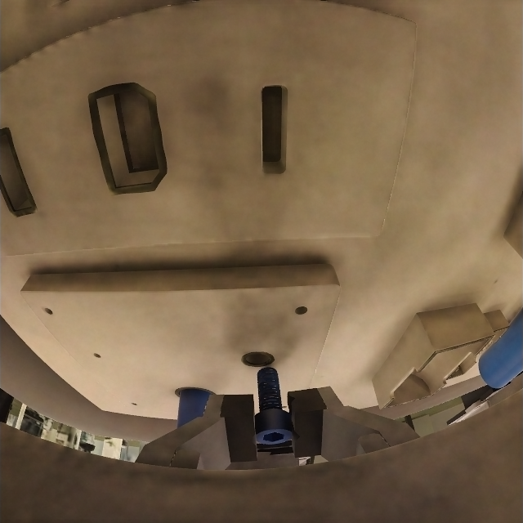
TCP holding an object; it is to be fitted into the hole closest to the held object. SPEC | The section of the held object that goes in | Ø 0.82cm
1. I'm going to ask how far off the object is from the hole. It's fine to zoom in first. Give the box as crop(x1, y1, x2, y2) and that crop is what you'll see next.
crop(190, 330, 310, 450)
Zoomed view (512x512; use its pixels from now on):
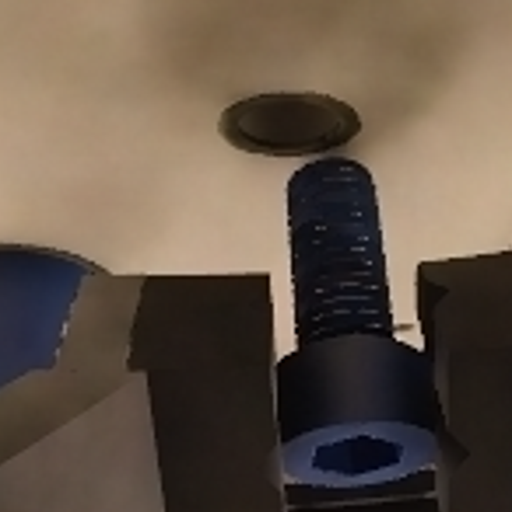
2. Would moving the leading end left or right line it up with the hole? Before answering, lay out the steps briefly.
Leading end at (330, 185), hole at (288, 126)
Gap along the axis ≈ 3.0 mm
Pushed straight in, it lands at (328, 157)
Its miss has a component of 37.7 px right
Scale that way ≈ 11.1 px/mm
Offset = 37.7 / 11.1 = 3.4 mm
So: Left
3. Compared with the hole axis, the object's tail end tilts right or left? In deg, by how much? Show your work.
Leading end at (330, 185)
20 mm back along its center line: (350, 371)
If it were straight, that would be at (345, 390)
The difference has a component of 5.4 px right
At about 12.34 px/mm, that's 5.4 / 12.34 = 0.4 mm
Its tail end leans asin(0.4 / 20) = 1° that way, so its leading end points left
So: 1 degree right
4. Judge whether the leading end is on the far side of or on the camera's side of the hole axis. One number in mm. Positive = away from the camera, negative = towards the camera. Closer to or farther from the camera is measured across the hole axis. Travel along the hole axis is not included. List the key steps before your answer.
Leading end at (330, 185), hole at (288, 126)
Gap along the axis ≈ 3.0 mm
Pushed straight in, it lands at (328, 157)
Its miss has a component of 33.2 px away from the camera
Scale that way ≈ 4.98 px/mm
Offset = 33.2 / 4.98 = 6.7 mm
So: 6.7
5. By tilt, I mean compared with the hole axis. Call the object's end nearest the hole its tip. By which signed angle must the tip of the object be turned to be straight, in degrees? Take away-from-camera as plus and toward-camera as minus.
-13°
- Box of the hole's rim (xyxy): [237, 101, 338, 148]
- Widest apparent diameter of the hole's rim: 101 px
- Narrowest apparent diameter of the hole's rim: 47 px
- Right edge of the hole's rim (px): (340, 123)
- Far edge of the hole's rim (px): (291, 149)
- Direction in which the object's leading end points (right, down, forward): [-0.06, -0.47, 0.88]
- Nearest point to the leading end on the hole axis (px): (290, 155)
